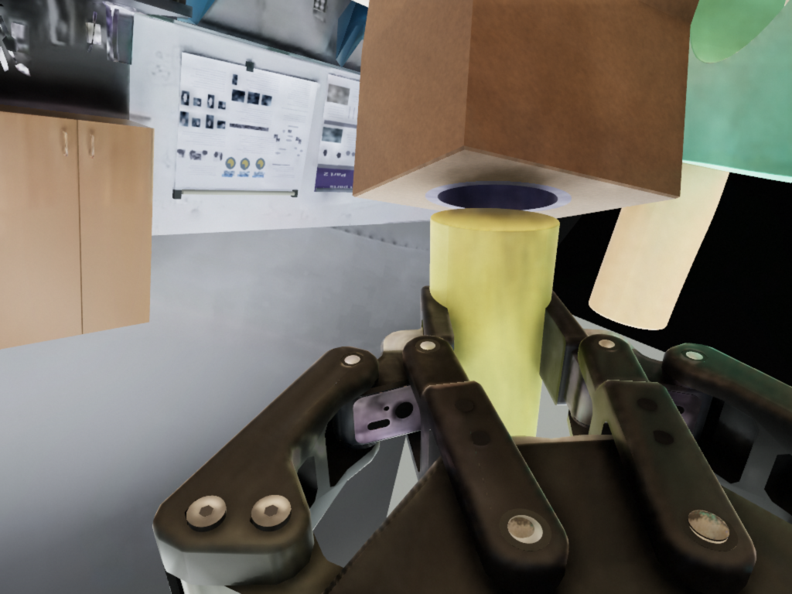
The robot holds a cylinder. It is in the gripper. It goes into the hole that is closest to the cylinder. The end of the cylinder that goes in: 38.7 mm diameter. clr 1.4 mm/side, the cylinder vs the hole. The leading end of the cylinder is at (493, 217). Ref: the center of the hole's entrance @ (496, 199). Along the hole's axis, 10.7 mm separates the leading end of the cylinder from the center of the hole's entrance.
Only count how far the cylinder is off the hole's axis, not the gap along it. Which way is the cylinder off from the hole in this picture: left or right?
left
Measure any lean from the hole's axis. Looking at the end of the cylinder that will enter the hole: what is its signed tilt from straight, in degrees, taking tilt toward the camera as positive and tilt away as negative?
20°
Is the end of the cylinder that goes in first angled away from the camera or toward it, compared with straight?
toward
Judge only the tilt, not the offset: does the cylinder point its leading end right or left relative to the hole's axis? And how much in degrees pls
0 degrees
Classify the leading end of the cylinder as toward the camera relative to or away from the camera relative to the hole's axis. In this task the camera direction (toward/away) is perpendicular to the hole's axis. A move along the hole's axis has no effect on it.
Toward
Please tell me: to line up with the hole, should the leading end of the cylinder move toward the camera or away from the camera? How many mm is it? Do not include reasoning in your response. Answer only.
Away, 23.7 mm
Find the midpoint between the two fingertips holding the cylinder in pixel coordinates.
(482, 311)
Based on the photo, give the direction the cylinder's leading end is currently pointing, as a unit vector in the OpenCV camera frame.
[0.00, -0.94, -0.33]
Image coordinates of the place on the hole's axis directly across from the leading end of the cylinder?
(494, 230)
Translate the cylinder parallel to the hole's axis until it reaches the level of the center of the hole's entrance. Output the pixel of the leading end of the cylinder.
(495, 182)
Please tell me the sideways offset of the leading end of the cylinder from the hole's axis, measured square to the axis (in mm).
23.7 mm
